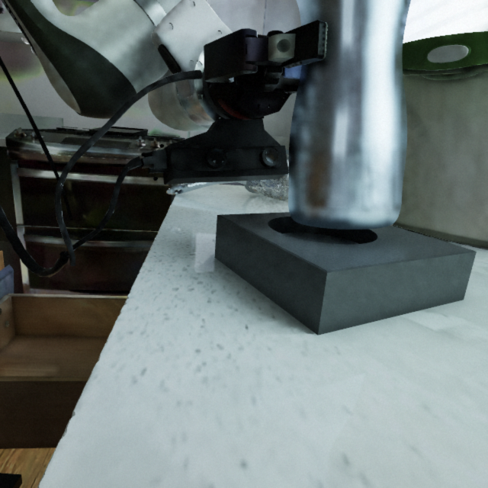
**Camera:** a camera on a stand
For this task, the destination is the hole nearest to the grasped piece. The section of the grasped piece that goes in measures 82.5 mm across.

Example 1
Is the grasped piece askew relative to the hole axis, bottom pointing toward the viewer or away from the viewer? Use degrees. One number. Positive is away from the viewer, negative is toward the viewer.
-2

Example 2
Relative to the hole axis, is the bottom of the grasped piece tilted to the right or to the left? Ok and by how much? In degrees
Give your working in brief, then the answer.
Bottom at [341, 221]
50 mm back along its center line: [345, 154]
If it were straight, that would be at [352, 154]
The difference has a component of 6.7 px to the left
At about 1.4 px/mm, that's 6.7 / 1.4 = 4.8 mm
Its upper end leans asin(4.8 / 50) = 6° that way, so its bottom points to the right
=> Right, 6°

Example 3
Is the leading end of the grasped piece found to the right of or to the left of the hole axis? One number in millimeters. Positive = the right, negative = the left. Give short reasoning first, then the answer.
Bottom at [341, 221], hole at [321, 228]
Gap along the axis ≈ 7.2 mm
Pushed straight in, it lands at [340, 230]
Its miss has a component of 18.9 px to the right
Scale that way ≈ 1.32 px/mm
Offset = 18.9 / 1.32 = 14.3 mm
=> +14.3

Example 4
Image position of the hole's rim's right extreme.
[377, 235]

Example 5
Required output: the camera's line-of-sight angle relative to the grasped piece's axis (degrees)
81°

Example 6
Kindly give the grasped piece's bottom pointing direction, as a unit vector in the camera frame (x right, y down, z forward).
[0.00, 0.97, 0.22]

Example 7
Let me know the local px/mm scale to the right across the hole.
1.3

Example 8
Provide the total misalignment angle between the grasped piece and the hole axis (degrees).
6°
